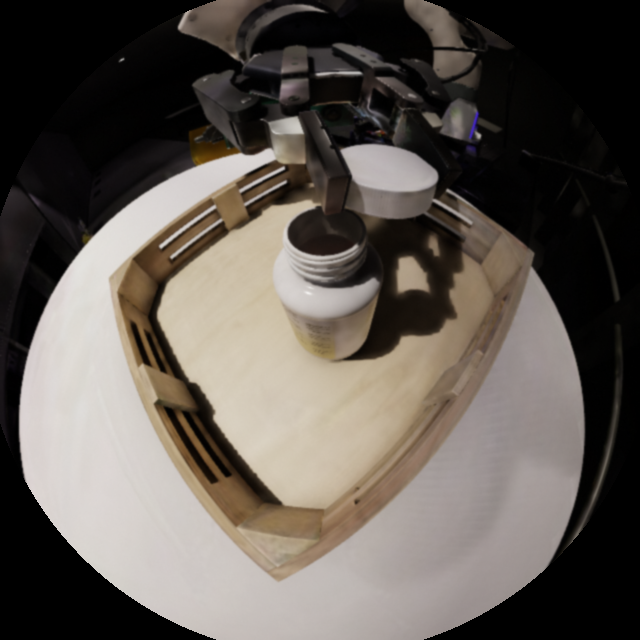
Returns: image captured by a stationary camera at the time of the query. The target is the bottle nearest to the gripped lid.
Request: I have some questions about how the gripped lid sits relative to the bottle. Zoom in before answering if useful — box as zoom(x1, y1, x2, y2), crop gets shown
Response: zoom(260, 40, 580, 360)
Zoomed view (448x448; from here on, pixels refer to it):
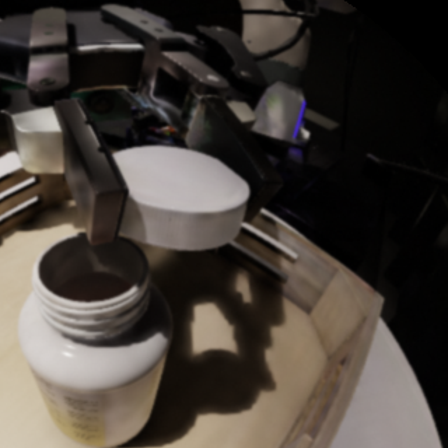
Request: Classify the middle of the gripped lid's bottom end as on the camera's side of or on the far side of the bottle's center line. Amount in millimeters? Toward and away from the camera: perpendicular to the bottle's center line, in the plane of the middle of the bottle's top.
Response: Far side, 8.6 mm
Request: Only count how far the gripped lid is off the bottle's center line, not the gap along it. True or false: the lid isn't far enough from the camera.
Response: False
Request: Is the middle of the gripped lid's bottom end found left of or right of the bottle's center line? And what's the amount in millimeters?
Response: Right, 22.5 mm
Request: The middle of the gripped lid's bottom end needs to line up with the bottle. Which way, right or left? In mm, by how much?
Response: Left, 22.5 mm
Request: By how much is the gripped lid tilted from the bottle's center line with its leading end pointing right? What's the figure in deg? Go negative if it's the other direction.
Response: 0
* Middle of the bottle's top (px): (90, 263)
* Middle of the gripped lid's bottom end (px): (171, 207)
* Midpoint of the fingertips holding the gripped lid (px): (192, 212)
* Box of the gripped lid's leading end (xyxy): [99, 176, 240, 251]
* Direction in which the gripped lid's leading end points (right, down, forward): [0.08, 0.43, 0.90]
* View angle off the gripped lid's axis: 59 degrees
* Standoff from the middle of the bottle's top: 16.1 mm
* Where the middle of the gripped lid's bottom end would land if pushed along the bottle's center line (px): (165, 250)
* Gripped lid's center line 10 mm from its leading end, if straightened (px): (174, 176)
